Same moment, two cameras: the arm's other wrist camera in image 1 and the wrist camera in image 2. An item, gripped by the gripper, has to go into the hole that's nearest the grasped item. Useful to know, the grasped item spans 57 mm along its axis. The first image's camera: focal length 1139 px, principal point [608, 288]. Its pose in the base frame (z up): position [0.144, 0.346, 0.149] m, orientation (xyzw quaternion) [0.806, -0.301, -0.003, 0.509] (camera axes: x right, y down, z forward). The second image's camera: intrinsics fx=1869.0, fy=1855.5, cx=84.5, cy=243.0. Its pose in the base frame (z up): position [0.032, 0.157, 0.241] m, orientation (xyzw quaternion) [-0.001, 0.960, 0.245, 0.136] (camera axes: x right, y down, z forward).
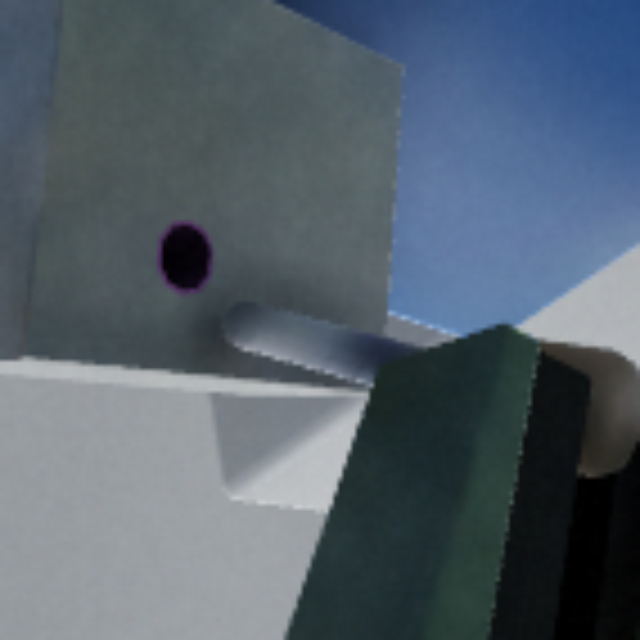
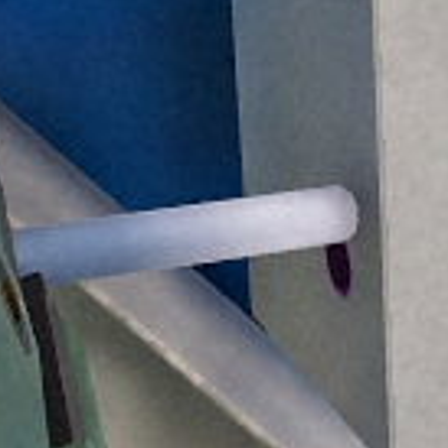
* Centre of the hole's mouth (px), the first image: [186, 257]
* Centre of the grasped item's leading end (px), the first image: [235, 322]
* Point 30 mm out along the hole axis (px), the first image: [371, 242]
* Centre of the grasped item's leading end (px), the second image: [348, 212]
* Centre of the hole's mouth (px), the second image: [337, 260]
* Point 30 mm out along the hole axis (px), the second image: [70, 301]
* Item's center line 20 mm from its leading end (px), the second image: [174, 234]
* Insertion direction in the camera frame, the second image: [0.97, -0.15, 0.17]
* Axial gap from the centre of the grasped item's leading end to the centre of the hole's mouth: 1.0 mm
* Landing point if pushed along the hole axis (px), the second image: [357, 211]
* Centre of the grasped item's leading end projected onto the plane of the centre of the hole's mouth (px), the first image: [230, 323]
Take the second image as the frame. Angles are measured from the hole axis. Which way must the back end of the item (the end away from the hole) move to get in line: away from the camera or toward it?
Away from the camera
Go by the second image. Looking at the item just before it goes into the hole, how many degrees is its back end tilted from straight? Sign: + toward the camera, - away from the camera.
+12°
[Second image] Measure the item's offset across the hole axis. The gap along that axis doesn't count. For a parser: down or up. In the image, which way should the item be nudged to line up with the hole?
down
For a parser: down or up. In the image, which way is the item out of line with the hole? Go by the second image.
up
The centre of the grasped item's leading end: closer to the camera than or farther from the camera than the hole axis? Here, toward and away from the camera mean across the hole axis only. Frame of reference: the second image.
Closer
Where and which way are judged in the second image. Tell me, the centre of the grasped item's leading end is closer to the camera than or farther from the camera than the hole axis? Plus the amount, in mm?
9.5 mm closer
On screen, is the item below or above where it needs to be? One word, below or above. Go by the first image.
below
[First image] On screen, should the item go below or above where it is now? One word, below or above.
above
